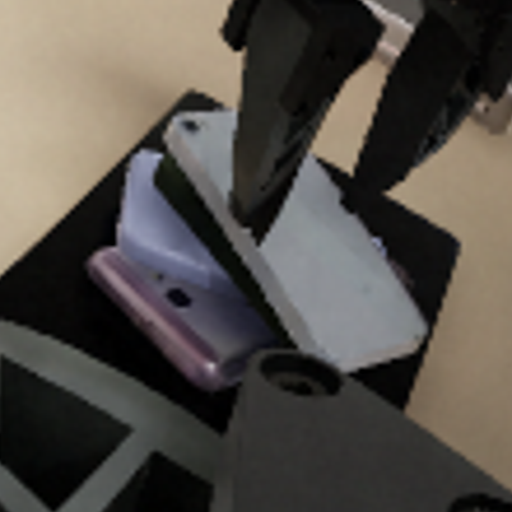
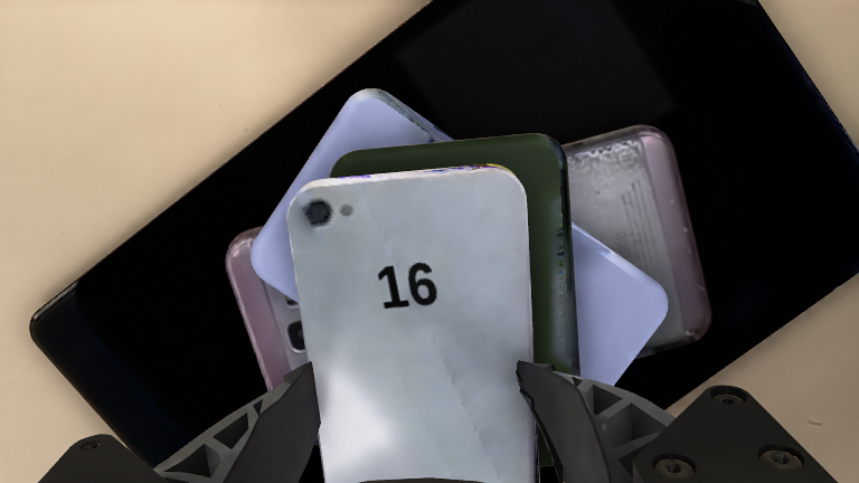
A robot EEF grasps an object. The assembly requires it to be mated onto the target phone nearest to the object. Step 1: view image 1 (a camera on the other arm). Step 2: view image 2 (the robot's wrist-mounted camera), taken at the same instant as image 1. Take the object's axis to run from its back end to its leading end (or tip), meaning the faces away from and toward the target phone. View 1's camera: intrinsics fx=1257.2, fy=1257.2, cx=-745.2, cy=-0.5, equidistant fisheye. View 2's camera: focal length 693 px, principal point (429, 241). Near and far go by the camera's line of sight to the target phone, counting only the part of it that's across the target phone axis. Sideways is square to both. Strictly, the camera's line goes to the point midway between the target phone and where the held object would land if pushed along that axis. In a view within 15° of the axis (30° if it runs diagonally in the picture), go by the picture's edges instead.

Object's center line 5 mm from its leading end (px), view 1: (298, 226)
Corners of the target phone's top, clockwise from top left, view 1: (152, 153), (268, 143), (415, 304), (300, 330)

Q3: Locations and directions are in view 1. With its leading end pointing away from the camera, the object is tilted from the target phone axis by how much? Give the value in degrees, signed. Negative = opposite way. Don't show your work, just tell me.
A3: 5
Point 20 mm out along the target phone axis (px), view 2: (466, 336)

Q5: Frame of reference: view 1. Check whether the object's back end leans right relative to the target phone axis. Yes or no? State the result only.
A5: Yes
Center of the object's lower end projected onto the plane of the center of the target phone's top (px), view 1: (283, 254)
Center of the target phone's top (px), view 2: (461, 315)

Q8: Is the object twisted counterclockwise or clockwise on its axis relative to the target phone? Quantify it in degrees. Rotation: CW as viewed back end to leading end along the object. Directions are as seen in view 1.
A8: 0 degrees
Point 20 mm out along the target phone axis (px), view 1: (307, 179)
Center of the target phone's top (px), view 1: (284, 227)

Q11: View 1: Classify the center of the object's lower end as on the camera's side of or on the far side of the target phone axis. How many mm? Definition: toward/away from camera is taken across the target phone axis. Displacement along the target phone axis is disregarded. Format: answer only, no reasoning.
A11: 17.4 mm to the camera's side

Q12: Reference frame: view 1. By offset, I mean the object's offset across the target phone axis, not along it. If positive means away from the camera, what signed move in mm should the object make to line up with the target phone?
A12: +17.4 mm
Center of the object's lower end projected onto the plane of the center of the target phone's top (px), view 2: (423, 364)

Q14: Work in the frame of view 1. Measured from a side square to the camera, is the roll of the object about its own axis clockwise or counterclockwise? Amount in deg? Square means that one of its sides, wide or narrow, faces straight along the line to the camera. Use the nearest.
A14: 31 degrees clockwise
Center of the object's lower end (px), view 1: (291, 237)
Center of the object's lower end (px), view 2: (423, 373)
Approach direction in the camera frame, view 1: [0.00, 0.88, 0.48]
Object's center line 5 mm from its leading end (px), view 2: (423, 382)
